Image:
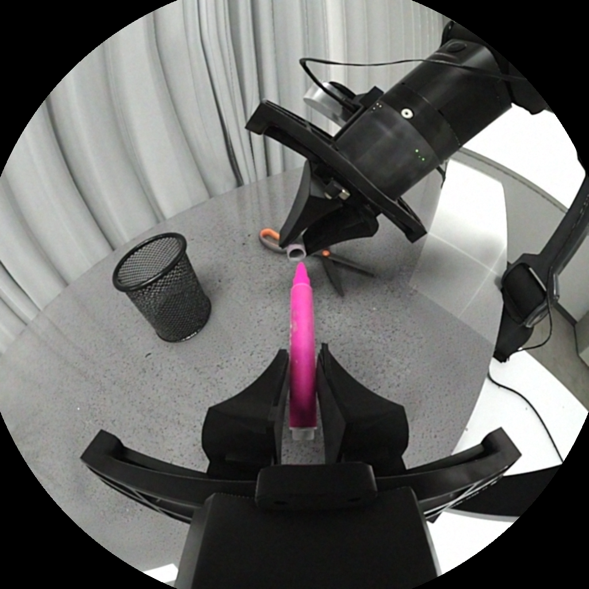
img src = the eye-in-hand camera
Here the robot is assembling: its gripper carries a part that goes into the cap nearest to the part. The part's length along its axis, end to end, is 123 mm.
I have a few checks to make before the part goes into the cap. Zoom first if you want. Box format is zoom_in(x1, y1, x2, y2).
zoom_in(230, 200, 330, 300)
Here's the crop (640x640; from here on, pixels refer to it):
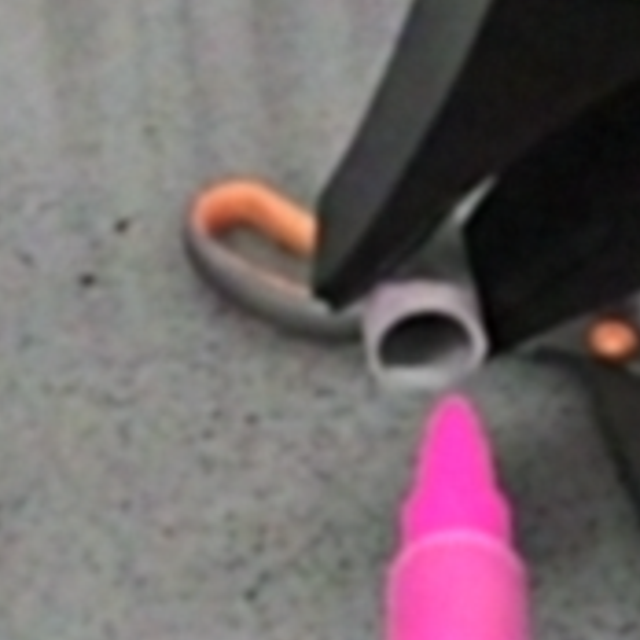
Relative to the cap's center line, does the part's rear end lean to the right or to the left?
Left
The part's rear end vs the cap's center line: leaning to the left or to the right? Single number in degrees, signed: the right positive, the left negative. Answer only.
-7
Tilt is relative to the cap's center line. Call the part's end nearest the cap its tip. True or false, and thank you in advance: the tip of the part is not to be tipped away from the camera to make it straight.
False
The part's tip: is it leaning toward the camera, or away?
toward
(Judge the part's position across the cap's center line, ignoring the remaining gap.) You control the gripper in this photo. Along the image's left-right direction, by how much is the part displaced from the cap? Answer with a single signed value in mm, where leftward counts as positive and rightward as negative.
-2.2 mm
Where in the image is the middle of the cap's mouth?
(425, 348)
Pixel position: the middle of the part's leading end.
(453, 402)
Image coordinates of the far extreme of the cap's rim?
(432, 384)
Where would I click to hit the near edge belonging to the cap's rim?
(417, 310)
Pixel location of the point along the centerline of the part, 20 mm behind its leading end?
(456, 534)
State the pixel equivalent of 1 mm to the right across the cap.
7.9
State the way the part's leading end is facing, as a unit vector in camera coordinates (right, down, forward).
[0.00, -0.83, 0.56]
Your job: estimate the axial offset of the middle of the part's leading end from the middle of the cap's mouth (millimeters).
10.4
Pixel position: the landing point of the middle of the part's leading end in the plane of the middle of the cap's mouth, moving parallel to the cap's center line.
(442, 347)
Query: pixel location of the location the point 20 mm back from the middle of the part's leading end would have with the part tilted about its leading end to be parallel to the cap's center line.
(477, 522)
